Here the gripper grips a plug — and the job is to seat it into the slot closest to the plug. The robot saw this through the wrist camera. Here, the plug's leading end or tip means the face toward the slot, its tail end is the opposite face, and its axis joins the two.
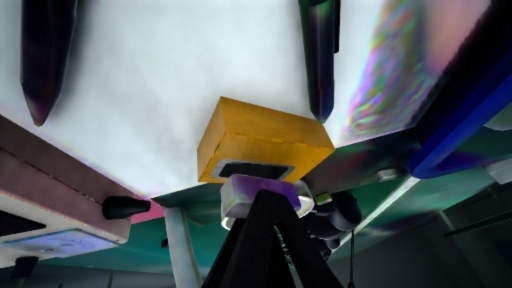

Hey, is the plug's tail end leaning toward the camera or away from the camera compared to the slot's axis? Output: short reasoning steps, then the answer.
If it were straight, the plug would be seen about 66° from end-on
It's seen about 60° from end-on
Its tail end leans 66 - 60 = 6° toward the camera, so its leading end points away from the camera
Answer: toward
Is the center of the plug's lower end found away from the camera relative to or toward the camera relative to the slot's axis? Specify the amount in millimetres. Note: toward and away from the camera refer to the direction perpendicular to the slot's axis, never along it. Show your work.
Leading end at (258, 183), slot at (255, 172)
Gap along the axis ≈ 9.5 mm
Pushed straight in, it lands at (254, 168)
Its miss has a component of 3.9 px toward the camera
Scale that way ≈ 0.86 px/mm
Offset = 3.9 / 0.86 = 4.5 mm
Answer: toward, 4.5 mm
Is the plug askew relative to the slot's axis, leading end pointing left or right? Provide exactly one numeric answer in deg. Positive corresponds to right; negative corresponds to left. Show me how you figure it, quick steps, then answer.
Leading end at (258, 183)
10 mm back along its center line: (262, 201)
If it were straight, that would be at (262, 202)
The difference has a component of 0.4 px right
At about 2.06 px/mm, that's 0.4 / 2.06 = 0.2 mm
Its tail end leans asin(0.2 / 10) = 1° that way, so its leading end points left
Answer: -1
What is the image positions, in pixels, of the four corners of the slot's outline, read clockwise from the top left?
(227, 161), (290, 167), (276, 180), (217, 177)
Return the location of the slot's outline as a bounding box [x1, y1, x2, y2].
[217, 161, 290, 180]
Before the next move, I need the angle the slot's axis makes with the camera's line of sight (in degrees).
62°
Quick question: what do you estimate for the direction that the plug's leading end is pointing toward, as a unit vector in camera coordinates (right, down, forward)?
[-0.20, -0.73, 0.66]
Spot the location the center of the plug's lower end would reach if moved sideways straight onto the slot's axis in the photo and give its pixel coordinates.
(258, 187)
